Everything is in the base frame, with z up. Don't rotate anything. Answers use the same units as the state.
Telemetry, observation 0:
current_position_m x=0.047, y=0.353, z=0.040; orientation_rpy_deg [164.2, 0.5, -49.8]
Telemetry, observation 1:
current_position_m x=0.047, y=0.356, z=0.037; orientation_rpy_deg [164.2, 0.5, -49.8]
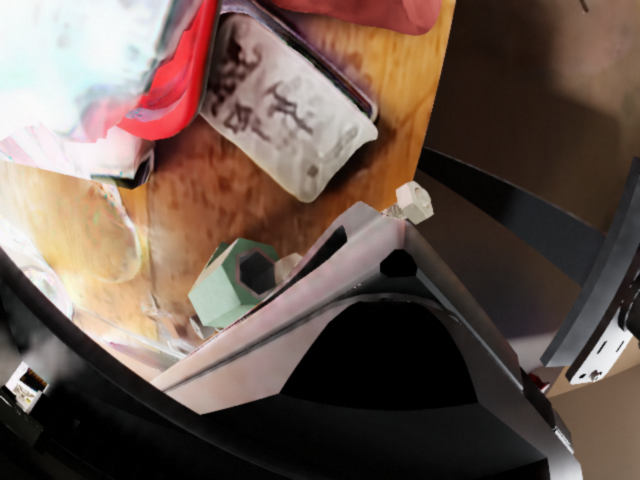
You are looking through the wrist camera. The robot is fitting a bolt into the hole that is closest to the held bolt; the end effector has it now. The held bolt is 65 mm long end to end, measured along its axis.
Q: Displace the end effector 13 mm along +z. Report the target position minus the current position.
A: x=0.000, y=0.000, z=0.013

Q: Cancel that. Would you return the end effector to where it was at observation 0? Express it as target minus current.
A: x=0.000, y=-0.003, z=0.003
